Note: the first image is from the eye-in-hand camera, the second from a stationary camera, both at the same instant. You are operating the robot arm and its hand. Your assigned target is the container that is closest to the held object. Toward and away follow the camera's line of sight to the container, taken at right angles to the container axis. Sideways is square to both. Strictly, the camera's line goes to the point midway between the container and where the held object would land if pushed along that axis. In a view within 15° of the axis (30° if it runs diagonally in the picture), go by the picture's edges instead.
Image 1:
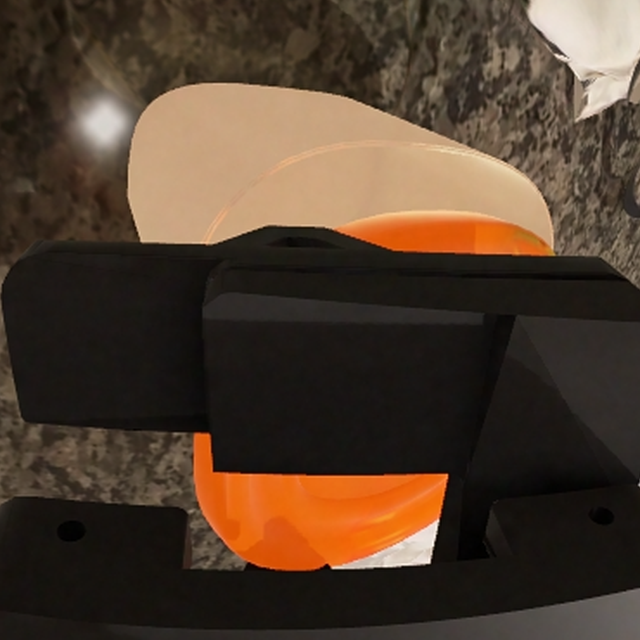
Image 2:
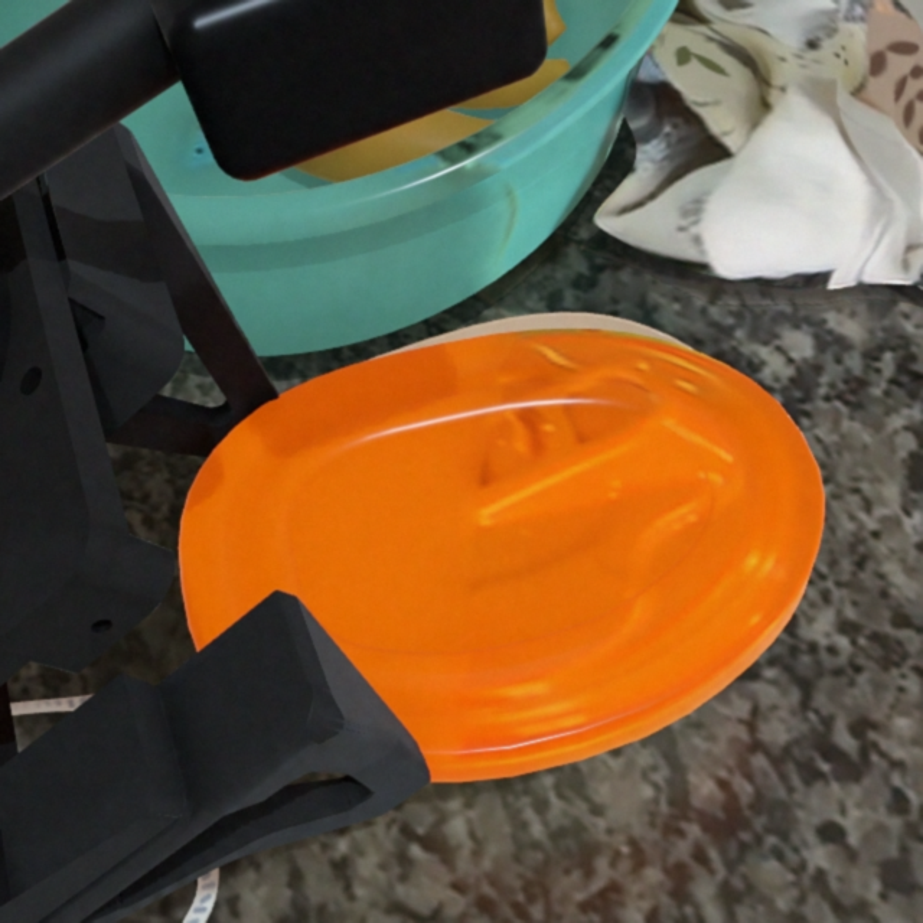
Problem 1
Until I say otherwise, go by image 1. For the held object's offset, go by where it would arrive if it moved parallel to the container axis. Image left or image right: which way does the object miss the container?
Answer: Image left
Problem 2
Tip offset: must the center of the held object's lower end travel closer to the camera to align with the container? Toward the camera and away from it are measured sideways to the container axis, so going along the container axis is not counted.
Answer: yes
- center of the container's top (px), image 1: (397, 301)
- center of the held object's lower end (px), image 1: (409, 388)
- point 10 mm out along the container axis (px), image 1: (418, 320)
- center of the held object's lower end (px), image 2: (506, 539)
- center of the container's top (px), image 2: (482, 491)
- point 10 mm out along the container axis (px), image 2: (476, 470)
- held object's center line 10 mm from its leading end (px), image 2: (505, 511)
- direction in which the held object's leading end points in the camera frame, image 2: [0.05, 0.61, 0.79]
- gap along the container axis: 1.39 cm
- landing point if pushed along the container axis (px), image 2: (514, 565)
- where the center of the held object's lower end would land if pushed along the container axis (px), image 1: (382, 360)
